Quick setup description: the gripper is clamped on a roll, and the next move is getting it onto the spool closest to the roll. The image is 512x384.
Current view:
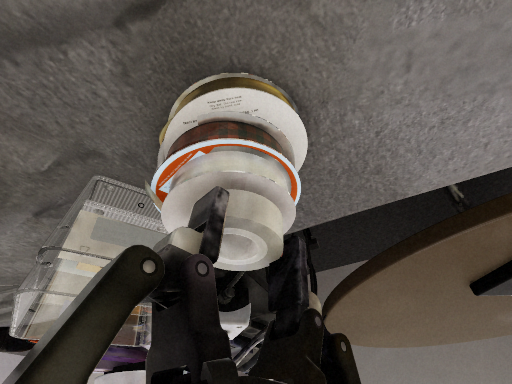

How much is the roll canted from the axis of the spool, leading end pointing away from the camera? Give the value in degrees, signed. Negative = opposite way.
1
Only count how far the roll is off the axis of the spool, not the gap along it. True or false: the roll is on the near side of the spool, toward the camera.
True
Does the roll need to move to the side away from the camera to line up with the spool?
Yes
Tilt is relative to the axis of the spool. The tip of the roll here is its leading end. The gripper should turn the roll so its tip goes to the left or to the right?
So the tip goes to the left.
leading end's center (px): (237, 220)
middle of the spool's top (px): (230, 219)
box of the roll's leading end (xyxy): [191, 188, 283, 245]
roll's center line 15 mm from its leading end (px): (234, 242)
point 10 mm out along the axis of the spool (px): (230, 233)
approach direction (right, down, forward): [-0.07, -0.75, 0.66]
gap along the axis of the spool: 7 mm
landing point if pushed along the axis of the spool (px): (237, 211)
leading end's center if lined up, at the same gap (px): (230, 228)
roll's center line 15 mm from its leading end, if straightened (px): (238, 242)
